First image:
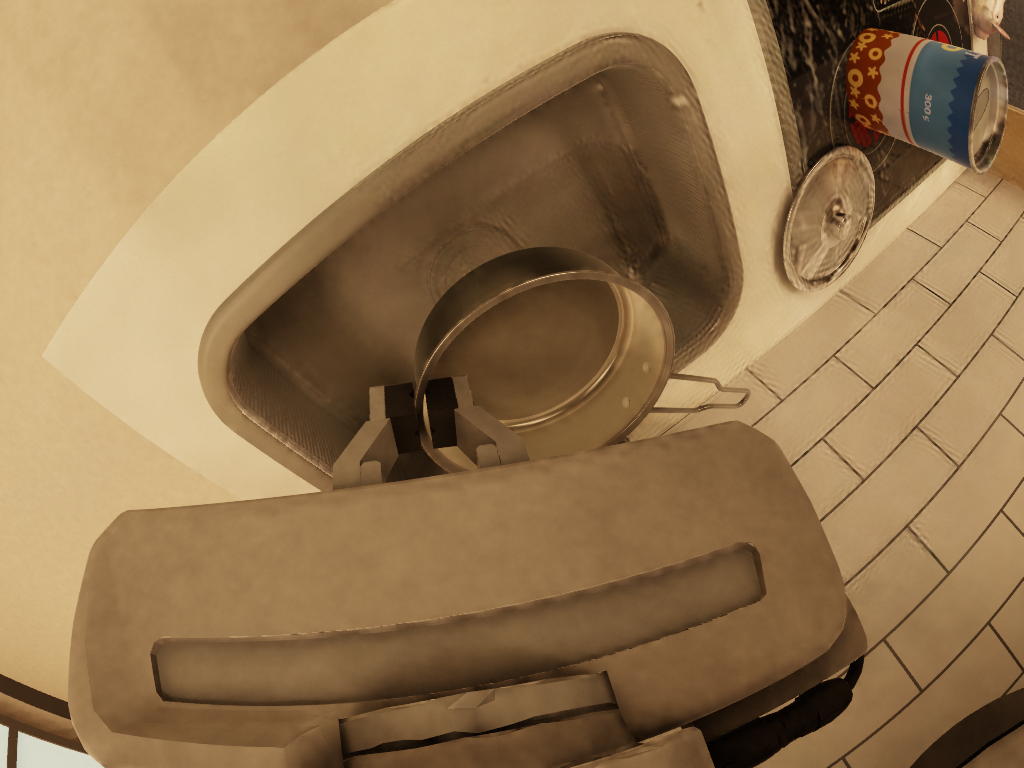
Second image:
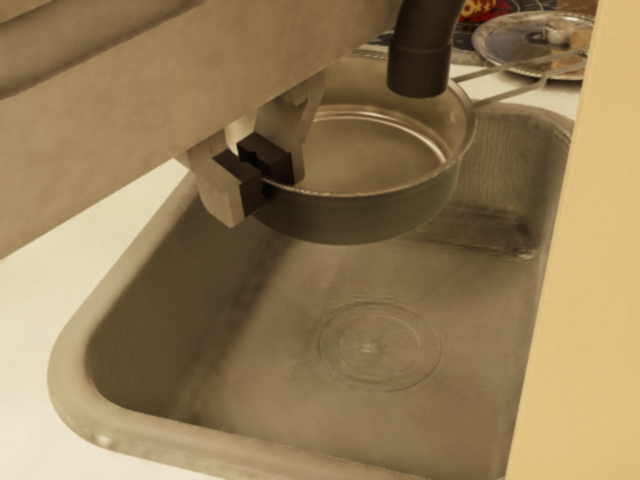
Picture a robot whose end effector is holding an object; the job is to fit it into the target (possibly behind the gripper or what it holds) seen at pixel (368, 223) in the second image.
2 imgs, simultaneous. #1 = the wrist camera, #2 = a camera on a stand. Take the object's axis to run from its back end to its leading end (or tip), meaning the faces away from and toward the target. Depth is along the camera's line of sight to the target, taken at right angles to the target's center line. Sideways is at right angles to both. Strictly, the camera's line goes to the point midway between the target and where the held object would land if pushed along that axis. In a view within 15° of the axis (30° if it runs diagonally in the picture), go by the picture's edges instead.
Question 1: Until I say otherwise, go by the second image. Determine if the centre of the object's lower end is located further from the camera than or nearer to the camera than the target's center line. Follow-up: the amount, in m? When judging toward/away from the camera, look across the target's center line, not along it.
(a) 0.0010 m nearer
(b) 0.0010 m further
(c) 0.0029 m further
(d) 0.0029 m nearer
c
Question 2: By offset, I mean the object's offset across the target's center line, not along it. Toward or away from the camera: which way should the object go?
Toward the camera
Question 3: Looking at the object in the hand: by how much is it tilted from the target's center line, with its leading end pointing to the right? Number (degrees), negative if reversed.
-1
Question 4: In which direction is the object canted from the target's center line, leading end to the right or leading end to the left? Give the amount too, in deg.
1 deg left
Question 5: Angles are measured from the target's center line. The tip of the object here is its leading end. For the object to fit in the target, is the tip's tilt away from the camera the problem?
Yes
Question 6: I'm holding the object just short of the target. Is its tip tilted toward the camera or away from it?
Away from the camera.
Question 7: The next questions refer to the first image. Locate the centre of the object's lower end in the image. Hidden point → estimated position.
[526, 345]
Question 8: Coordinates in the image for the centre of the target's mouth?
[517, 335]
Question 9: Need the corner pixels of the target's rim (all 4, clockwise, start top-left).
[190, 378], [658, 36], [741, 314], [424, 538]
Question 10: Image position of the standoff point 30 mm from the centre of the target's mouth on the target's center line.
[545, 374]
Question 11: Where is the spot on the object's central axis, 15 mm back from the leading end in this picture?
[539, 370]
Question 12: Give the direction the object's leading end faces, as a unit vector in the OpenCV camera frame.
[-0.30, -0.65, 0.70]
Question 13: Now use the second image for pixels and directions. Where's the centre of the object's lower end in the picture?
[343, 175]
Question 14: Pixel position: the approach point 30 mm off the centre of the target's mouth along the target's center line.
[368, 160]
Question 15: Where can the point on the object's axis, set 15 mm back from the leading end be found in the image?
[343, 144]
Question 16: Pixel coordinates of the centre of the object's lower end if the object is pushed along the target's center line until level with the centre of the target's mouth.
[344, 220]
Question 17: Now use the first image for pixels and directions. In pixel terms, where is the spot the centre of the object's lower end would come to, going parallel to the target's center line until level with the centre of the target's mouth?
[507, 319]
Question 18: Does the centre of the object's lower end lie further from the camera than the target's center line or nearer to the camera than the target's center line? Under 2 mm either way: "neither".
Nearer
